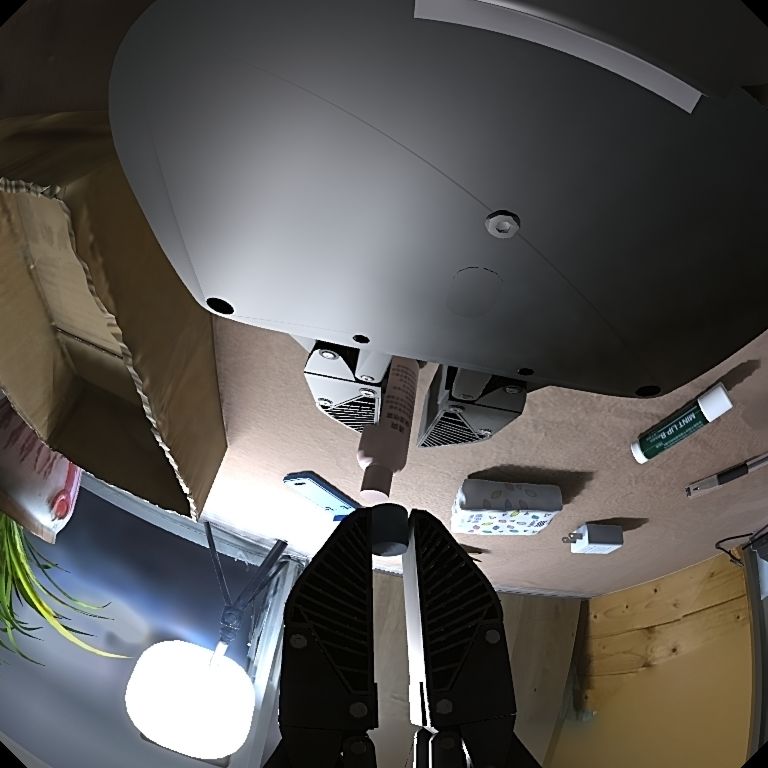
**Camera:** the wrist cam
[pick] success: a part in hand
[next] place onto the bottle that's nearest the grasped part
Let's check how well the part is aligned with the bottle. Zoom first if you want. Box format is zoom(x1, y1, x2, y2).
zoom(320, 460, 440, 580)
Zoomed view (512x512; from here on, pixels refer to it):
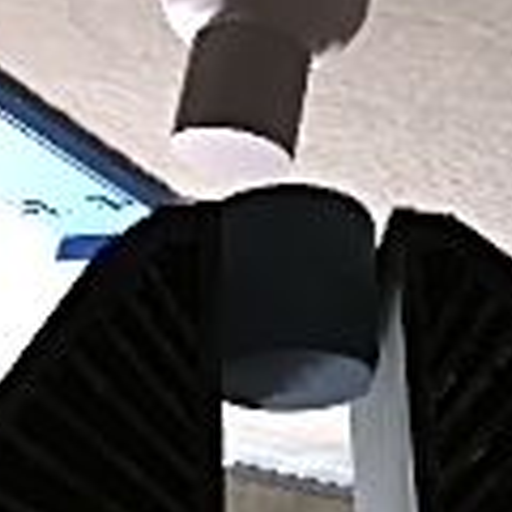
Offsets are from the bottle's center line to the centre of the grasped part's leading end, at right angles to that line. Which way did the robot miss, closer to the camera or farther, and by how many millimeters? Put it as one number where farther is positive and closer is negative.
-6.3 mm
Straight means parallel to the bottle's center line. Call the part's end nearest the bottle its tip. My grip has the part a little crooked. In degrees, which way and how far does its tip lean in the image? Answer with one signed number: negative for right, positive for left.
10°
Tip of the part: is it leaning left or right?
Left.
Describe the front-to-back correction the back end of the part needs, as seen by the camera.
Leaning away from the camera
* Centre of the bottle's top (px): (230, 155)
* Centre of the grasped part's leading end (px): (286, 223)
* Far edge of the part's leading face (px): (279, 264)
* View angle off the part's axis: 61°
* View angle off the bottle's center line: 67°
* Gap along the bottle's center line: 8.1 mm
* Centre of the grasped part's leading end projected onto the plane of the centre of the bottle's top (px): (300, 139)
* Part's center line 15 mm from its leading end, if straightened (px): (257, 388)
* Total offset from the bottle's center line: 8.6 mm
